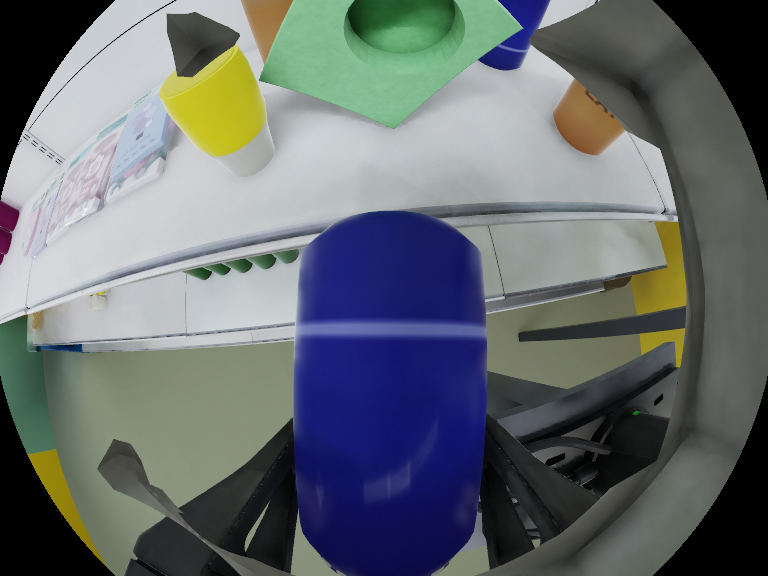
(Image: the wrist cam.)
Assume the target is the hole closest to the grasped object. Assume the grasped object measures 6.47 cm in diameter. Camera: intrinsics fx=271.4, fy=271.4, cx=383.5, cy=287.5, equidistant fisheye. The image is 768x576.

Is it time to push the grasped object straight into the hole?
No. Move the grasped object 12 mm right and 25 mm towards the camera. Then slide it straight in.
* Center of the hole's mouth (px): (404, 30)
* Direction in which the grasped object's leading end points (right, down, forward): [0.01, -0.97, 0.23]
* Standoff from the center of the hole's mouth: 119 mm
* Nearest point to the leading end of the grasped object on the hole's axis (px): (427, 213)
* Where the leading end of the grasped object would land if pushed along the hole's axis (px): (386, 65)
